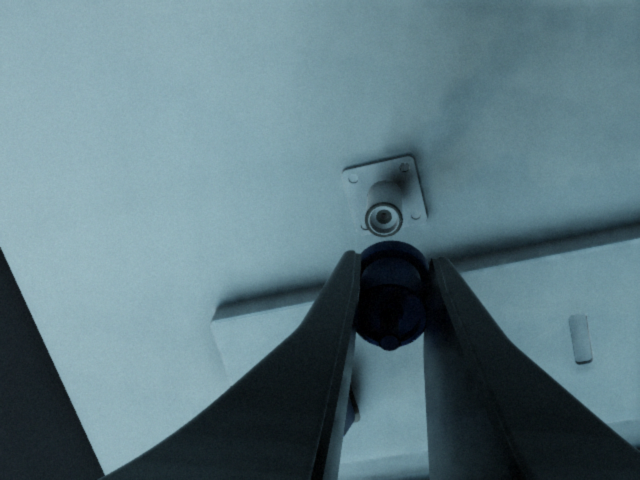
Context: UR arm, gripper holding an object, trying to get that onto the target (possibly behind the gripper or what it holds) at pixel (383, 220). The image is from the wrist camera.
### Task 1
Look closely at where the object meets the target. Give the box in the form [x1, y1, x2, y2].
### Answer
[280, 170, 510, 400]
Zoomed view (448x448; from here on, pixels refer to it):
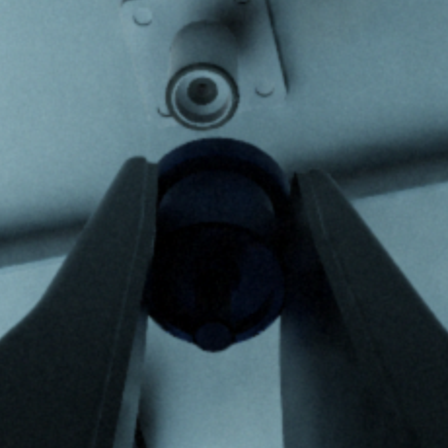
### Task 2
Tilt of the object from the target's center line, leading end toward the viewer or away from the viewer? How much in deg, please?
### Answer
Toward, 6°
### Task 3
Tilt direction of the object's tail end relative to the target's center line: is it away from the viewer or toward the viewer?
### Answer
Away
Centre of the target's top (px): [202, 98]
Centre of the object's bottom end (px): [216, 199]
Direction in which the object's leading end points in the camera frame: [0.09, -0.49, 0.87]
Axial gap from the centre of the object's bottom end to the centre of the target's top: 26.1 mm
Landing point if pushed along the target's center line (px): [218, 98]
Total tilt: 6°
